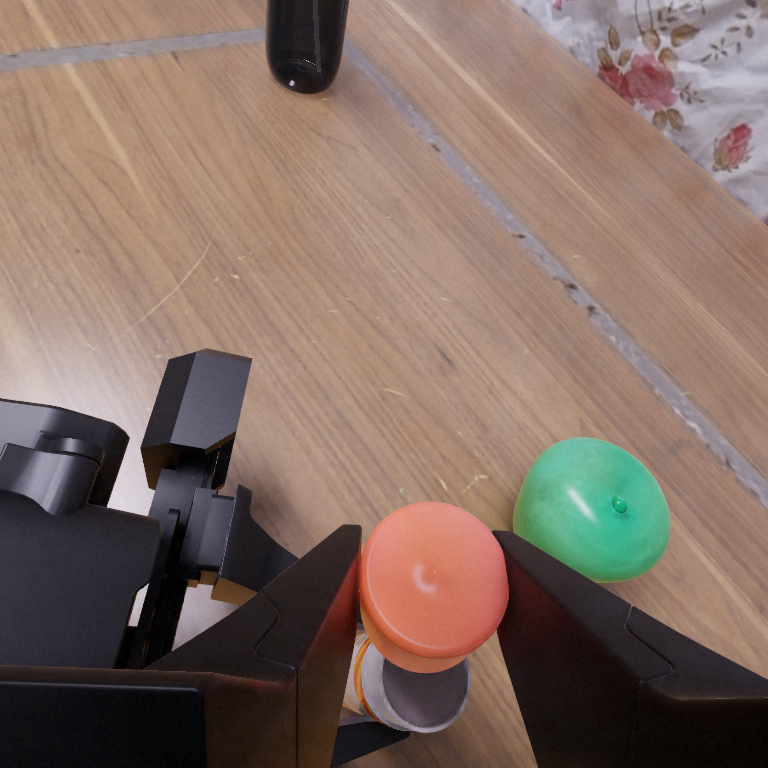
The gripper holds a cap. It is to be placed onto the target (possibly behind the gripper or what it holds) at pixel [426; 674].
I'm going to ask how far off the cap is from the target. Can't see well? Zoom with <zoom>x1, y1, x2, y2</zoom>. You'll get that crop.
<zoom>240, 428, 580, 768</zoom>
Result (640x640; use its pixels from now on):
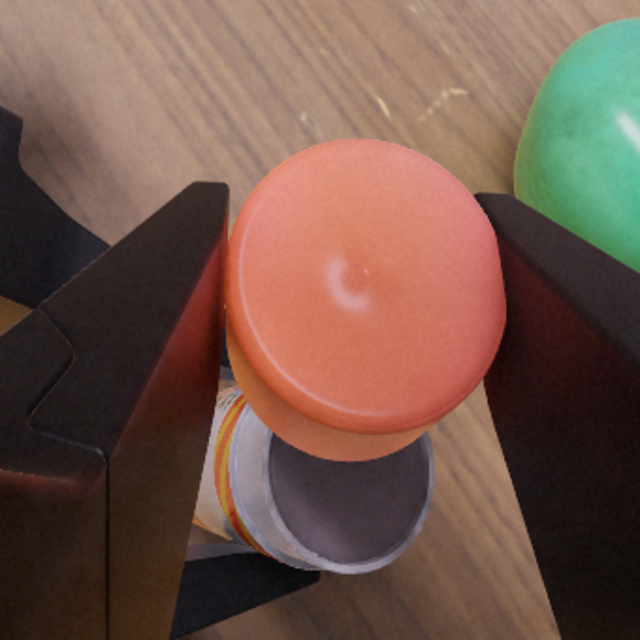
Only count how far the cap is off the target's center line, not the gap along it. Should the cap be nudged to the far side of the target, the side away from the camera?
Yes
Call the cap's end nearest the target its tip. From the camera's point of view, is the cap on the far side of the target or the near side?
The near side
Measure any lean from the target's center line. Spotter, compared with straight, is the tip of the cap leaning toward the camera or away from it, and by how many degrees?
Away from the camera, 11°
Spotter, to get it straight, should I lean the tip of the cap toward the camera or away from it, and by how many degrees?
Toward the camera, 11°
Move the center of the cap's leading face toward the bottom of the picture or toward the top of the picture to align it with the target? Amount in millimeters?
down, 15.3 mm
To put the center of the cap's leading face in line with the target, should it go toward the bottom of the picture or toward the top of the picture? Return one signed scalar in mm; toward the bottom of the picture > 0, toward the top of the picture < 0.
15.3
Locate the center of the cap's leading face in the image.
(344, 325)
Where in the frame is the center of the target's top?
(350, 464)
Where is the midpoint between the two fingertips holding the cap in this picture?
(327, 233)
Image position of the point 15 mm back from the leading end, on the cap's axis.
(357, 295)
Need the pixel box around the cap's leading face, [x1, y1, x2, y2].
[225, 207, 461, 461]
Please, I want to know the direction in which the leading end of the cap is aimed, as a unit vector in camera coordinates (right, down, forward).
[-0.02, 0.56, 0.83]
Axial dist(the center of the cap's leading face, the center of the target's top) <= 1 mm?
no
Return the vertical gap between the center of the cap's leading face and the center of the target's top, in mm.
28.4 mm
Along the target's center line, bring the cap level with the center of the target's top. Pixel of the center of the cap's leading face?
(285, 347)
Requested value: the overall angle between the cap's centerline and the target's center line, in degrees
13 degrees
